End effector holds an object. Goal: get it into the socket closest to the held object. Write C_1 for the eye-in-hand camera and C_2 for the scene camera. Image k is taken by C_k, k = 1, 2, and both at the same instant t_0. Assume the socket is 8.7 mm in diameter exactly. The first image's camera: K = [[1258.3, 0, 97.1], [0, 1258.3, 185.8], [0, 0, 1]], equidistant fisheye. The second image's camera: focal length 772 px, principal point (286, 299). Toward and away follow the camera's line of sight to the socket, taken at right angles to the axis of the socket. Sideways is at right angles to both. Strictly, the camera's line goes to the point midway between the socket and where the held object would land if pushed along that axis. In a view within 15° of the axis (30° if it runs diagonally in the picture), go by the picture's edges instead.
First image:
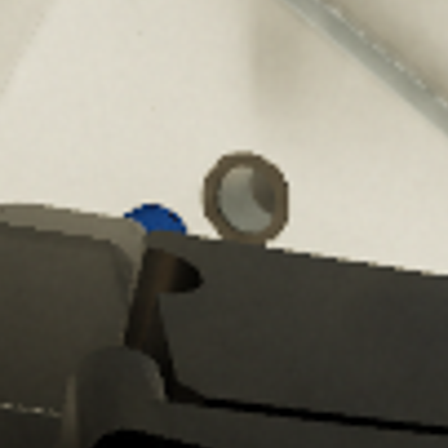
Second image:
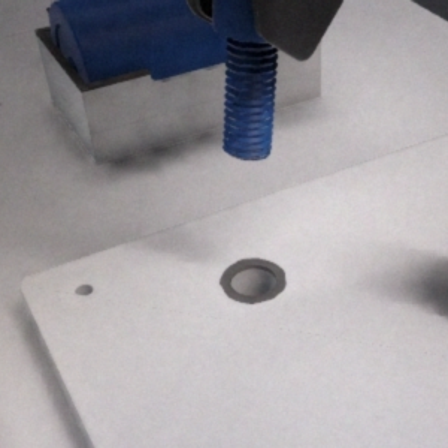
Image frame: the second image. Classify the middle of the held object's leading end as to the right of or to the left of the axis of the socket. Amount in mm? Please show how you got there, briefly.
Leading end at (247, 151), socket at (253, 280)
Gap along the axis ≈ 26.4 mm
Pushed straight in, it lands at (254, 269)
Its miss has a component of 1.3 px to the right
Scale that way ≈ 5.22 px/mm
Offset = 1.3 / 5.22 = 0.2 mm
Answer: right, 0.2 mm
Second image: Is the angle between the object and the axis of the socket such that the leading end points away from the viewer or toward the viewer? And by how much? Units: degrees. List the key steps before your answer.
Leading end at (247, 151)
20 mm back along its center line: (254, 31)
If it were straight, that would be at (240, 37)
The difference has a component of 6.9 px away from the viewer
At about 2.79 px/mm, that's 6.9 / 2.79 = 2.5 mm
Its back end leans asin(2.5 / 20) = 7° that way, so its leading end points toward the viewer
Answer: toward, 7 deg
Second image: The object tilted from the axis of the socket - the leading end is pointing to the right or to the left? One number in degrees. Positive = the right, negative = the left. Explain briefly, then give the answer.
Leading end at (247, 151)
20 mm back along its center line: (254, 31)
If it were straight, that would be at (240, 37)
The difference has a component of 15.1 px to the right
At about 6.5 px/mm, that's 15.1 / 6.5 = 2.3 mm
Its back end leans asin(2.3 / 20) = 7° that way, so its leading end points to the left
Answer: -7
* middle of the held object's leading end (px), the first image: (155, 239)
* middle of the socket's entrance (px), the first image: (245, 200)
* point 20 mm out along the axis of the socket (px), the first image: (164, 234)
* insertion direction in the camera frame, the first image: [0.56, -0.18, 0.81]
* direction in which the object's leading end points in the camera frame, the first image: [0.42, -0.24, 0.88]
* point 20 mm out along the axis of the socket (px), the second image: (248, 192)
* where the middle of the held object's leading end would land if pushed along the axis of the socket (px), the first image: (264, 193)
